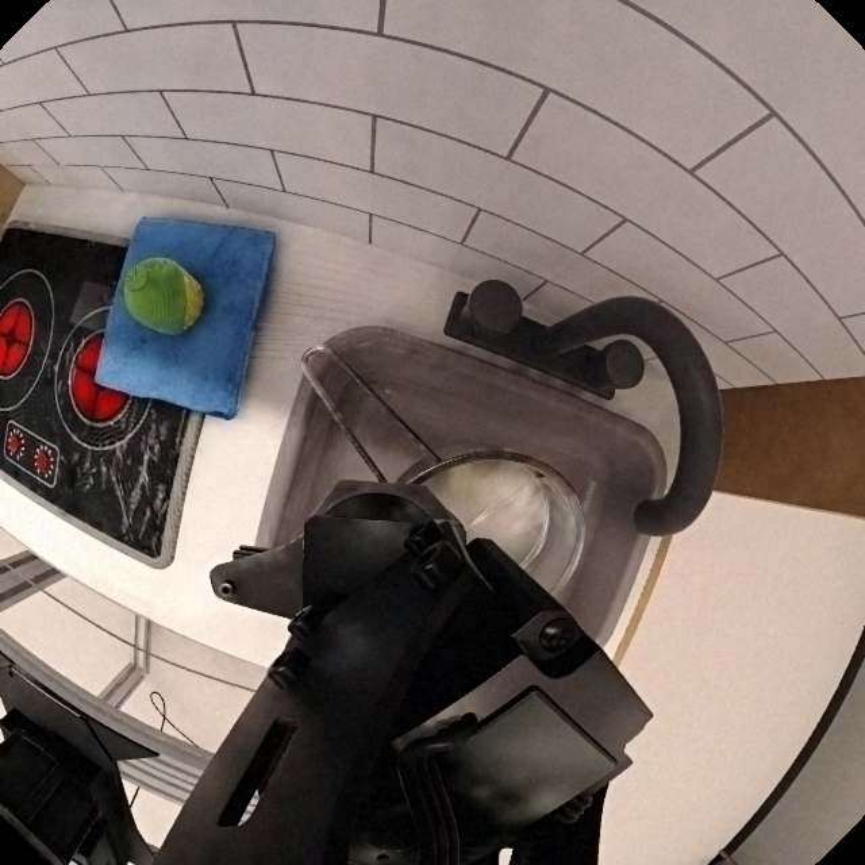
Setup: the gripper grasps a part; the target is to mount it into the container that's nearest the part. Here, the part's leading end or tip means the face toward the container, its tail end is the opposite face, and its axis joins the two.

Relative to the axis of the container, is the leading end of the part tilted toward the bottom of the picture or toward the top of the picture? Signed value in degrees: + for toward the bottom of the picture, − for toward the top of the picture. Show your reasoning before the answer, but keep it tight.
Leading end at (467, 526)
10 mm back along its center line: (472, 537)
If it were straight, that would be at (473, 531)
The difference has a component of 5.8 px toward the bottom of the picture
At about 2.06 px/mm, that's 5.8 / 2.06 = 2.8 mm
Its tail end leans asin(2.8 / 10) = 16° that way, so its leading end points toward the top of the picture
Final answer: -16

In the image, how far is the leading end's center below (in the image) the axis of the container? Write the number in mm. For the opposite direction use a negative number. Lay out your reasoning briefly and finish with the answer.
Leading end at (467, 526), container at (485, 527)
Gap along the axis ≈ 29.3 mm
Pushed straight in, it lands at (455, 513)
Its miss has a component of 15.7 px toward the top of the picture
Scale that way ≈ 1.72 px/mm
Offset = 15.7 / 1.72 = 9.1 mm
Final answer: -9.1

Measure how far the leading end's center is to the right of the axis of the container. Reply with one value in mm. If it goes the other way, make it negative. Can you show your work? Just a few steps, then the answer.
Leading end at (467, 526), container at (485, 527)
Gap along the axis ≈ 29.3 mm
Pushed straight in, it lands at (455, 513)
Its miss has a component of 31.0 px left
Scale that way ≈ 1.72 px/mm
Offset = 31.0 / 1.72 = 18.0 mm
Final answer: -18.0

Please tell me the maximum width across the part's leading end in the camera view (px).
174 px

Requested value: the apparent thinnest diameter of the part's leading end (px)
145 px

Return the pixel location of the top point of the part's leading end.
(474, 443)

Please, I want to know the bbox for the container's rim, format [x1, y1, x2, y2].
[256, 324, 668, 666]
